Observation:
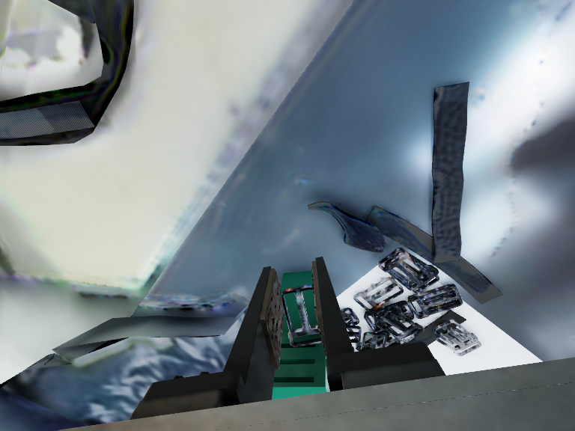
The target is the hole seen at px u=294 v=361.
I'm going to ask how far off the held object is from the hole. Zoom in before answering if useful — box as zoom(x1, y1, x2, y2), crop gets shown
zoom(270, 260, 400, 390)
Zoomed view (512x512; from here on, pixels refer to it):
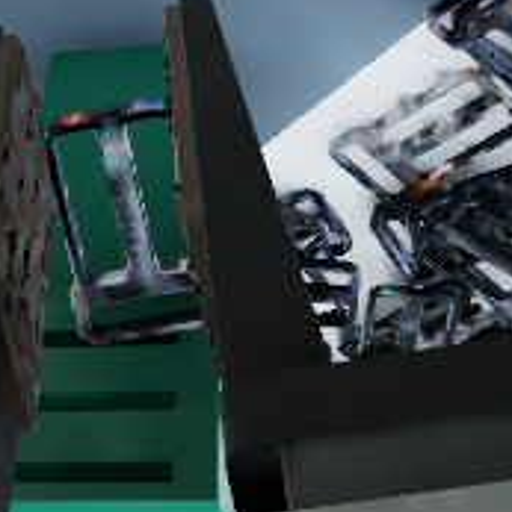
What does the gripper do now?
Swing the held object's back end 13 deg closer to the camera, pivoting on its leading end. Twist it 9 deg clockwise, as seen from its back end. Shift the held object 10.9 mm left and 4.0 mm closer to the camera. Then push it straight in.
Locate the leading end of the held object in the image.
[157, 330]
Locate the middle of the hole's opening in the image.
[97, 401]
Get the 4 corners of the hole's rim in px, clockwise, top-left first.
[22, 393], [176, 389], [175, 409], [19, 412]
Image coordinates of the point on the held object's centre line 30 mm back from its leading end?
[114, 147]
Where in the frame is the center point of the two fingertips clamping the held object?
[108, 98]
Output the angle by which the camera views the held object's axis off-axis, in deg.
52 deg
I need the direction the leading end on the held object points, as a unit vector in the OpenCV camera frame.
[0.22, 0.94, 0.26]
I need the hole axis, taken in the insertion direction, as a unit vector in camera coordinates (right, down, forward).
[0.21, 0.86, 0.47]
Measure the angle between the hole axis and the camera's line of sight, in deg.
37 deg
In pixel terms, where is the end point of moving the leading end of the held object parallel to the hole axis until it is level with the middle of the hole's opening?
[164, 354]
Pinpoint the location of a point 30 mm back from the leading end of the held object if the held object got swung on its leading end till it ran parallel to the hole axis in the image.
[118, 178]
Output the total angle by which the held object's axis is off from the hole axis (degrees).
13 deg
